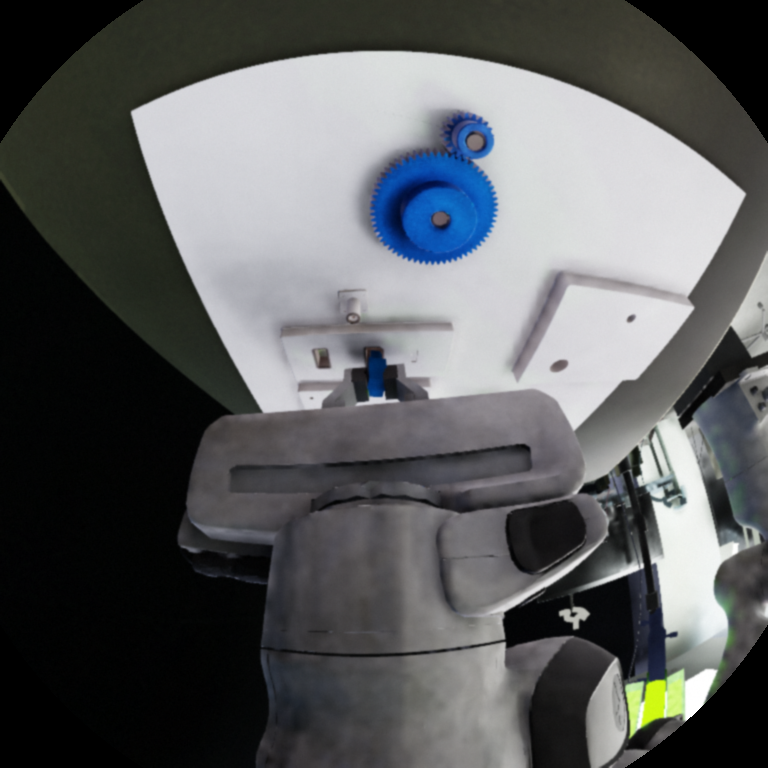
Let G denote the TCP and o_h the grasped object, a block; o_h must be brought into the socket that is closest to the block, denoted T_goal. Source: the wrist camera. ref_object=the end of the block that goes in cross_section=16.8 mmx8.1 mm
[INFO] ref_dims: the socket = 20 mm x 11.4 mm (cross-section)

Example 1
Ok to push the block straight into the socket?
Not yet. Roll the block 11 degrees counterclockwise, as seen from its rear end. Then slide it straight in.
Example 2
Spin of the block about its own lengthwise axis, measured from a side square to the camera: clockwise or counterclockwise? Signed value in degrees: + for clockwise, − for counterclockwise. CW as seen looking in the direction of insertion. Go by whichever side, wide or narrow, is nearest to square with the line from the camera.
12
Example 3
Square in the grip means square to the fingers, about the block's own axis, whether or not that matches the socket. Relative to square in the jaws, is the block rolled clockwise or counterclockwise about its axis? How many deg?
Clockwise, 15 degrees
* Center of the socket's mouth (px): (374, 357)
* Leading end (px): (374, 358)
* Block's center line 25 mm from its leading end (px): (376, 387)
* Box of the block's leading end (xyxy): [367, 350, 381, 365]
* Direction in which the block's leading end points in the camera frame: [-0.06, -0.82, 0.57]
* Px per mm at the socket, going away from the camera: 0.9
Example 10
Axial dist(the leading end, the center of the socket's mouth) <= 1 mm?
Yes
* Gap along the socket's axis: 0.5 mm
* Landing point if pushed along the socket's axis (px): (374, 357)
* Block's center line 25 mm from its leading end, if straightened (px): (375, 387)
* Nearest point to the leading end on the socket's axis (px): (374, 357)
